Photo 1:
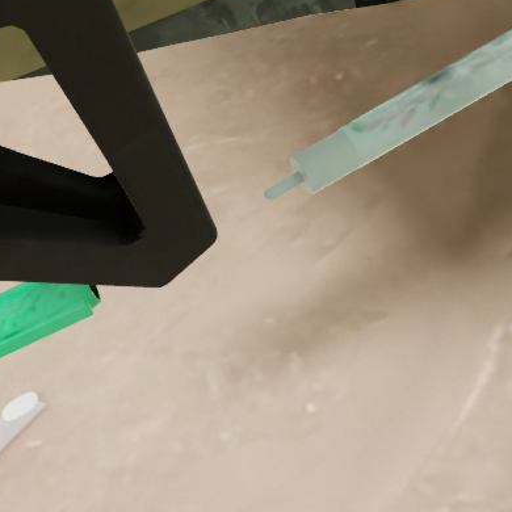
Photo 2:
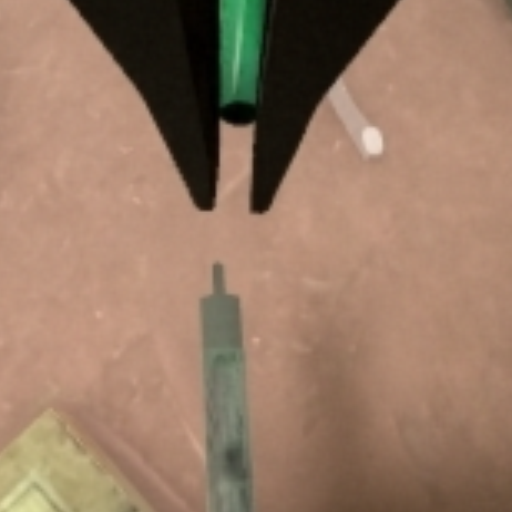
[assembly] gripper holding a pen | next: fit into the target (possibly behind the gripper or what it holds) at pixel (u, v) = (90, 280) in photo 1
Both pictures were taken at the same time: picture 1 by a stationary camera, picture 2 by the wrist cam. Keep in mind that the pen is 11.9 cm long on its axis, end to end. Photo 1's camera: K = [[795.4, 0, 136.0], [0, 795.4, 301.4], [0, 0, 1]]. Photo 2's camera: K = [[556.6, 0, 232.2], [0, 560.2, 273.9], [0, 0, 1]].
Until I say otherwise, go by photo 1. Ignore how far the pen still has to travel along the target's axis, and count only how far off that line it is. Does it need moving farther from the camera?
Yes.

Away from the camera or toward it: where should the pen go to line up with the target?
Away from it

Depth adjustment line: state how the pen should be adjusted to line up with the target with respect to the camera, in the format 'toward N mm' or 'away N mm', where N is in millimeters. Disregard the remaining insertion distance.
away 2.6 mm

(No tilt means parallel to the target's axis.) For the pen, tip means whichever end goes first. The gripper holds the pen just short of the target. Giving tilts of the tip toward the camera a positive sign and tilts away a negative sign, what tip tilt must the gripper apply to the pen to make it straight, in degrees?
-5°

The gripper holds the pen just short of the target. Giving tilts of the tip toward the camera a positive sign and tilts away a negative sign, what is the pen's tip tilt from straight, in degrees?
+5°

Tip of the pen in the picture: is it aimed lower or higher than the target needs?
lower

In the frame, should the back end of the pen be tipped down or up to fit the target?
down

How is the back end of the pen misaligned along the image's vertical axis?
Tilted up
